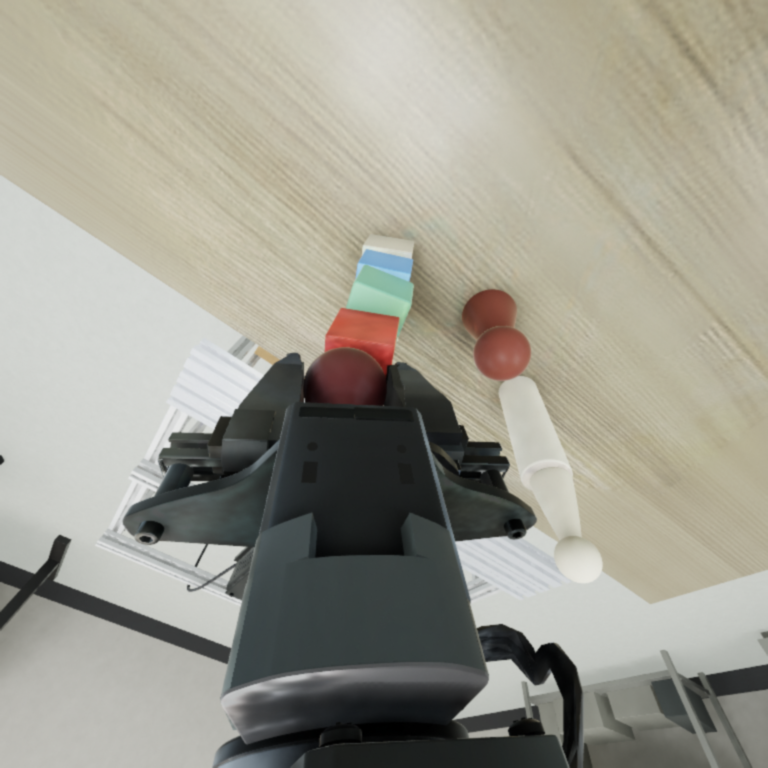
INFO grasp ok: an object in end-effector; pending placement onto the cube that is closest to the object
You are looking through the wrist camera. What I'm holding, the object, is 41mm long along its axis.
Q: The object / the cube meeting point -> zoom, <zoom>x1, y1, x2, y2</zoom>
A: <zoom>260, 290, 410, 440</zoom>
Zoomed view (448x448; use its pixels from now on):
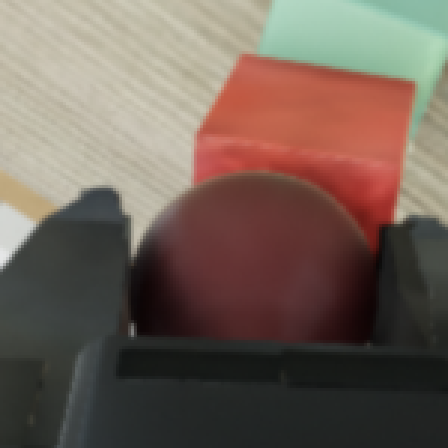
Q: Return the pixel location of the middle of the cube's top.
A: [289, 240]
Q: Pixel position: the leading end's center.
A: [256, 256]
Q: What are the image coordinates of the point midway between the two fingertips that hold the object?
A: [256, 272]
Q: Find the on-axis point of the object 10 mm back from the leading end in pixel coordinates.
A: [255, 299]
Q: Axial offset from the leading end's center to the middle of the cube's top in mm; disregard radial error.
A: 5.2 mm
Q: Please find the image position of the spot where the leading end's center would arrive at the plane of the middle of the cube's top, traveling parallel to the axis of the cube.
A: [263, 236]
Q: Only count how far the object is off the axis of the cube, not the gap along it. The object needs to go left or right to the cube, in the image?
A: Right
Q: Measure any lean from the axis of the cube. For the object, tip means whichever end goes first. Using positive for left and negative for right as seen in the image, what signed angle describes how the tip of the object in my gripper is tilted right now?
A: 10°
